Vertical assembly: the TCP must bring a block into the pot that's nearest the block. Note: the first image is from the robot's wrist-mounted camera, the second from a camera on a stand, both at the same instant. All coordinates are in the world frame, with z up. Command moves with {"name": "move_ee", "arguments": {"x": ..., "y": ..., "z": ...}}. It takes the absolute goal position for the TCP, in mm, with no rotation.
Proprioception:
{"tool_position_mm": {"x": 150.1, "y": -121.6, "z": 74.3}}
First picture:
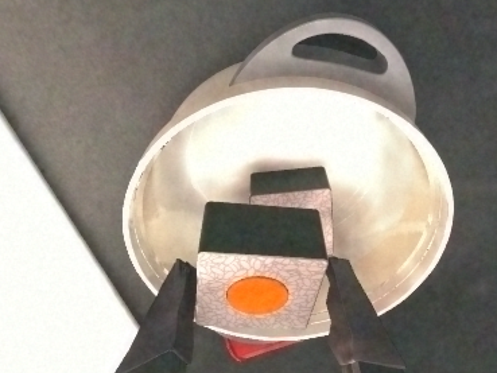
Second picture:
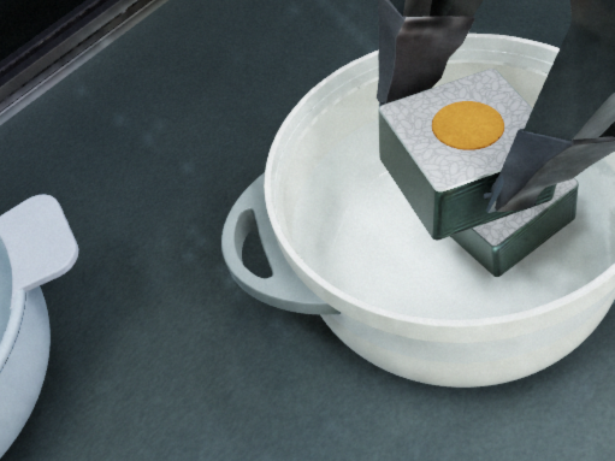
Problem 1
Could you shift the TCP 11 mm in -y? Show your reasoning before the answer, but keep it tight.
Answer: Now at {"x": 150.1, "y": -121.6, "z": 74.3}
Move by {"x": 0.0, "y": -11.0, "z": 0.0}
x: 150.1 + 0.0 = 150.1
y: -121.6 - 11.0 = -132.6
z: 74.3 + 0.0 = 74.3
Final answer: {"name": "move_ee", "arguments": {"x": 150.1, "y": -132.6, "z": 74.3}}
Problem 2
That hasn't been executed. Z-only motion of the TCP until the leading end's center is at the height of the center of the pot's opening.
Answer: {"name": "move_ee", "arguments": {"x": 150.1, "y": -121.6, "z": 71.0}}
